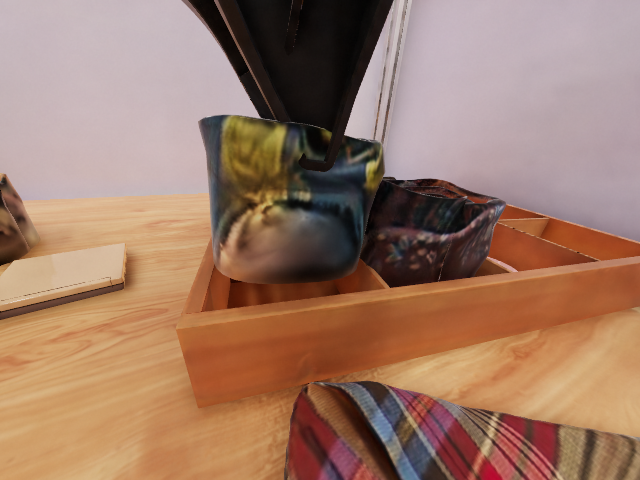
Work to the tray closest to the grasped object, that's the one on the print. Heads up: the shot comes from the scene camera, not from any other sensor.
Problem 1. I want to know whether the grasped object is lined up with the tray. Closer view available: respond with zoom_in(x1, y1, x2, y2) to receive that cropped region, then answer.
zoom_in(130, 50, 480, 400)
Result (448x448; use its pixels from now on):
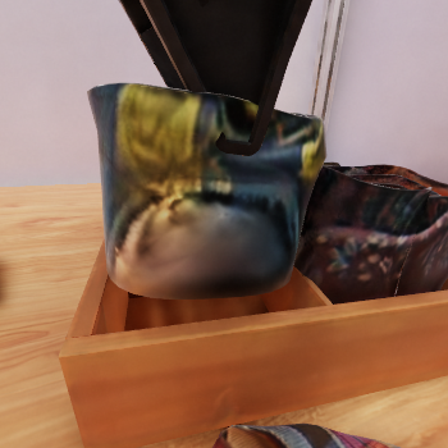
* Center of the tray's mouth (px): [205, 263]
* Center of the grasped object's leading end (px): [201, 249]
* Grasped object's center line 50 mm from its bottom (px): [209, 137]
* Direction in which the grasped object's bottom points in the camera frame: [-0.13, 0.91, 0.41]
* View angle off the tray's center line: 61 degrees
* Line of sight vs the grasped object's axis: 64 degrees
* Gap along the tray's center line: 4 mm
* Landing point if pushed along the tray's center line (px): [201, 257]

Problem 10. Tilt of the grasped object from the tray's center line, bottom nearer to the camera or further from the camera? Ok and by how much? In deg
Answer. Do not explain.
0 degrees

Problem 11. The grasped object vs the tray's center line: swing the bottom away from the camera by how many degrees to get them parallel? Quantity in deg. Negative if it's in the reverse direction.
0

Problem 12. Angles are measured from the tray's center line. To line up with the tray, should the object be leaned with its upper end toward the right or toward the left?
Its upper end should be leaned toward the left.

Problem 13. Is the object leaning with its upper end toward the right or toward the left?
Its upper end is leaning toward the right.

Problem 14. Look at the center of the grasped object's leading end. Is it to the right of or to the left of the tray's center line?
Left

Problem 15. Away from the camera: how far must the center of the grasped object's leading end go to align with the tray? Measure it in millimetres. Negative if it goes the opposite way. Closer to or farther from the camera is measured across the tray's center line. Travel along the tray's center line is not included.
-6

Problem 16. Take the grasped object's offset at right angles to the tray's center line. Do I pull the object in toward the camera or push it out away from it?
Pull it in toward the camera, 6 mm.
